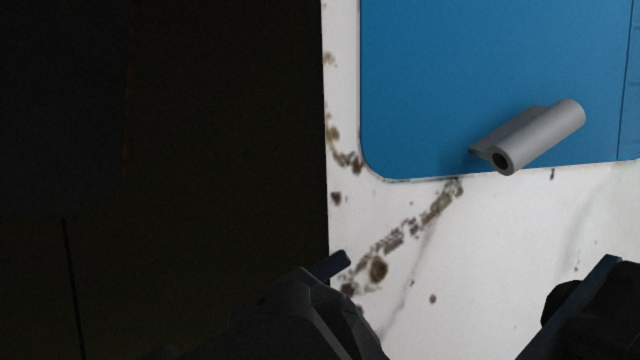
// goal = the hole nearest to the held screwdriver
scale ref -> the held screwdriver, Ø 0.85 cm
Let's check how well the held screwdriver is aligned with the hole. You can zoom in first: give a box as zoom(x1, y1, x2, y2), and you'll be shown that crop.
zoom(300, 60, 600, 360)
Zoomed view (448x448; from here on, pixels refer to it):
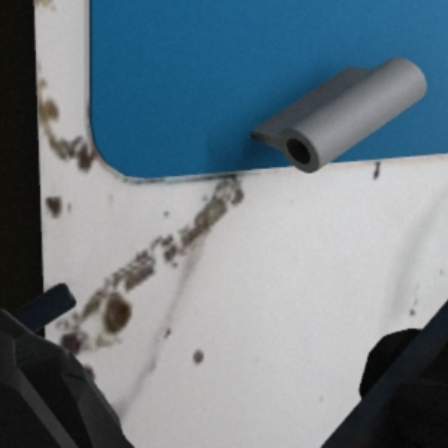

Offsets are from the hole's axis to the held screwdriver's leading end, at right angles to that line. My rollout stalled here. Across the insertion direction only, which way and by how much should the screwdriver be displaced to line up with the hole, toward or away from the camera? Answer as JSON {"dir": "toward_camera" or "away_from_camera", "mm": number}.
{"dir": "toward_camera", "mm": 6.0}

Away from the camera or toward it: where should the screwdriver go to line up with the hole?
Toward it

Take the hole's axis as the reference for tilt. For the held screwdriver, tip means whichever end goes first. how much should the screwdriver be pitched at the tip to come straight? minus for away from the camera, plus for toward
-12°

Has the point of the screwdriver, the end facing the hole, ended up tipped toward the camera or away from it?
Toward the camera

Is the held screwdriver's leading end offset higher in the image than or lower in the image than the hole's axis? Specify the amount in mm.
3.5 mm higher

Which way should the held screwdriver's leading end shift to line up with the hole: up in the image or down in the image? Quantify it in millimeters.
3.5 mm down
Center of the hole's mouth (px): (298, 151)
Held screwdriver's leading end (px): (71, 292)
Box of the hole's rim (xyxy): [286, 138, 310, 164]
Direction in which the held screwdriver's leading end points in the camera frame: [0.84, -0.54, -0.01]
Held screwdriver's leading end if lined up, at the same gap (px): (80, 300)
